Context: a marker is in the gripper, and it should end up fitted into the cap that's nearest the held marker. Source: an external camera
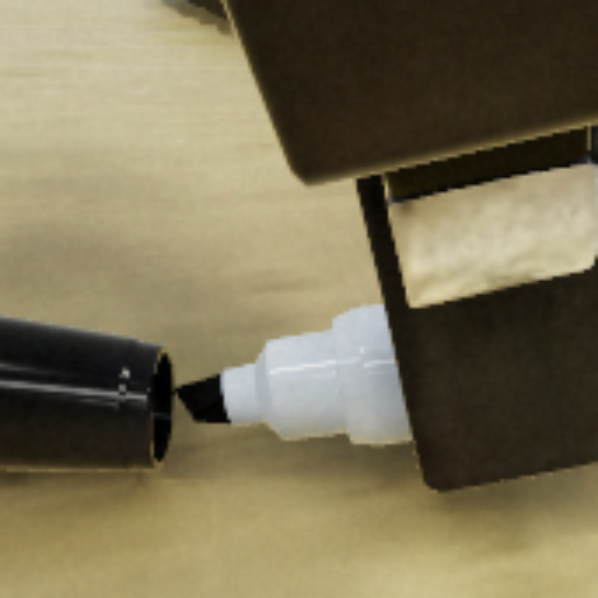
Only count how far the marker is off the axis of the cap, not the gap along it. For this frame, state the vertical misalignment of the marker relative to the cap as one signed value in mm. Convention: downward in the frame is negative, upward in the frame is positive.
+1.0 mm
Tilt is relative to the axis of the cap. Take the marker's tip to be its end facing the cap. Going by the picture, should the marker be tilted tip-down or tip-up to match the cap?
tip-up
